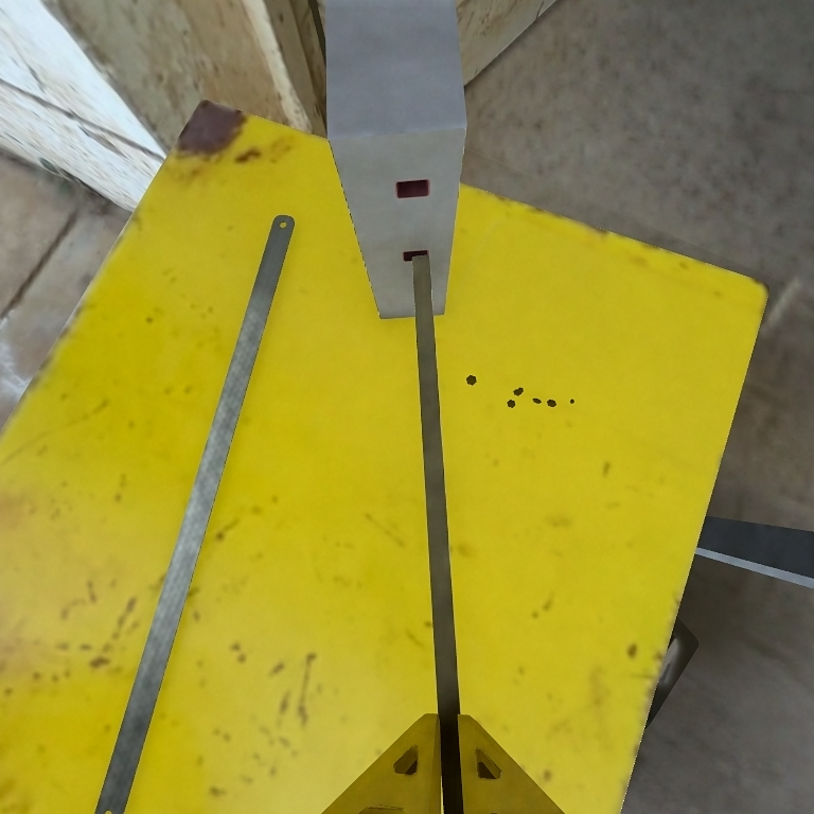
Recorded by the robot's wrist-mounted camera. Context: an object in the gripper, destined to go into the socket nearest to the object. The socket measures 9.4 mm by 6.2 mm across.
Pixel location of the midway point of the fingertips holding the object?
[449, 720]

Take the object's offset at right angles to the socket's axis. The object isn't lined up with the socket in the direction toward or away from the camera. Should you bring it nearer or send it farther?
Farther

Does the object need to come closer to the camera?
No.

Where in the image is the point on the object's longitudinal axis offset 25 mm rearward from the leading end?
[424, 323]

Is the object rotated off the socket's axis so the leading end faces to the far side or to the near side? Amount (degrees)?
0.8° to the far side

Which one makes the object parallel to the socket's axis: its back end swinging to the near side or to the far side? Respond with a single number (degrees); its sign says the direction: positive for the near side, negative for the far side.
-0.8

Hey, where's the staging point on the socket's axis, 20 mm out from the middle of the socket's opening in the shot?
[418, 304]

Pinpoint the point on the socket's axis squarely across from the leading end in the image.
[416, 272]

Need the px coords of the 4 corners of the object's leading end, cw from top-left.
[411, 256], [429, 253], [429, 258], [412, 261]

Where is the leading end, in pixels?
[420, 257]

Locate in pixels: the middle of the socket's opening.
[415, 255]

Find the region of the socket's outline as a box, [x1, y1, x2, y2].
[403, 250, 427, 261]

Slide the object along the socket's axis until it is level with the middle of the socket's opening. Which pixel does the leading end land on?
[419, 239]

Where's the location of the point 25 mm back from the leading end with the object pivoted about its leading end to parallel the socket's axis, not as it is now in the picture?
[425, 323]

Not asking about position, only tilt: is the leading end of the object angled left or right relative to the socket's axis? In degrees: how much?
0.1° right
